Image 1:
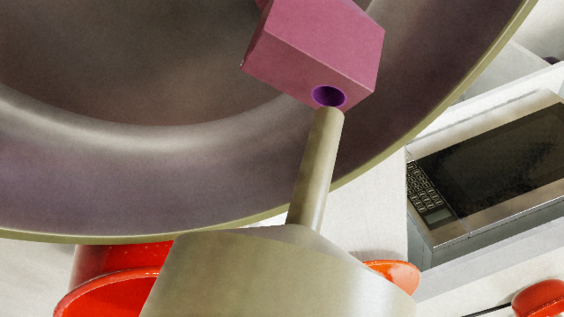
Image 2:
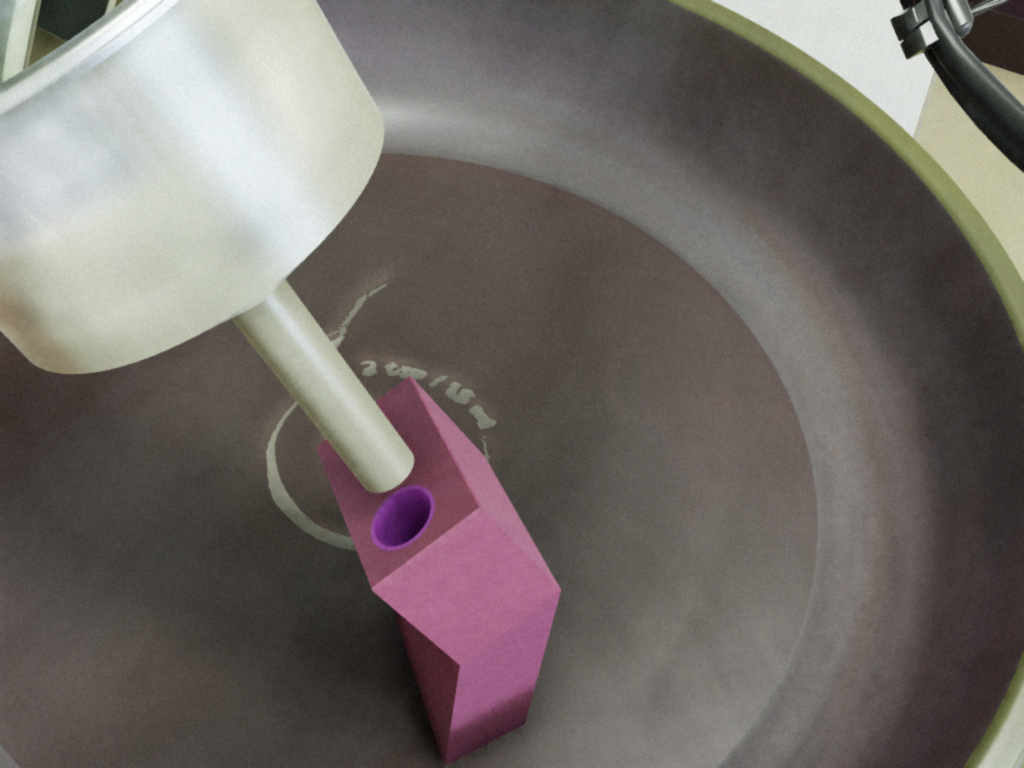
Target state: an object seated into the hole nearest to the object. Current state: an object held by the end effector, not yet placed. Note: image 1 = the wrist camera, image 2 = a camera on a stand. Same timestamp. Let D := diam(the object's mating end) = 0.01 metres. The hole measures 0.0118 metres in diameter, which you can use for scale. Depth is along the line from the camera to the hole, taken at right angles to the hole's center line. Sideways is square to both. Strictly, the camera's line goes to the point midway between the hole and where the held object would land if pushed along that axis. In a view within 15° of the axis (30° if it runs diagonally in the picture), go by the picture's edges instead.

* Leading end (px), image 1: (329, 116)
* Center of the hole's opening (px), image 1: (328, 96)
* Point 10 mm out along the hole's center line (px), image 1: (323, 119)
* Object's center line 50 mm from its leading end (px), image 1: (294, 258)
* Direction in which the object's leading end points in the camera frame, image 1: [0.26, -0.81, 0.52]
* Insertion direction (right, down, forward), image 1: [0.26, -0.87, 0.42]
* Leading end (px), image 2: (388, 470)
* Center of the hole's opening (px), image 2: (402, 517)
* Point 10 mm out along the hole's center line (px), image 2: (370, 487)
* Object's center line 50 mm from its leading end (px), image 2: (223, 252)
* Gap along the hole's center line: 10.7 mm
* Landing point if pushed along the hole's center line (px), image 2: (422, 503)
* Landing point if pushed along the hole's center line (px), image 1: (335, 91)
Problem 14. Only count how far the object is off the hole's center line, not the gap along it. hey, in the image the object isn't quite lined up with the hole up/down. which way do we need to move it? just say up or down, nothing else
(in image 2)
down
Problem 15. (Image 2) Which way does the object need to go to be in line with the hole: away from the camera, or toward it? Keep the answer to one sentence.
It needs to go away from the camera.
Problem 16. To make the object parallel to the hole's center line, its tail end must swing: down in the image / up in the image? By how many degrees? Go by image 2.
Down, 7 degrees
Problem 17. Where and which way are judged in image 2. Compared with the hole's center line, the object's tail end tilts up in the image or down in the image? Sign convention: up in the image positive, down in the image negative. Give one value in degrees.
7
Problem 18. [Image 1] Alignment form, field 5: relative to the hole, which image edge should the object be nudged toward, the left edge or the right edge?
Left edge
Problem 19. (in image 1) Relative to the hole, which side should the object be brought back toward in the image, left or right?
Left
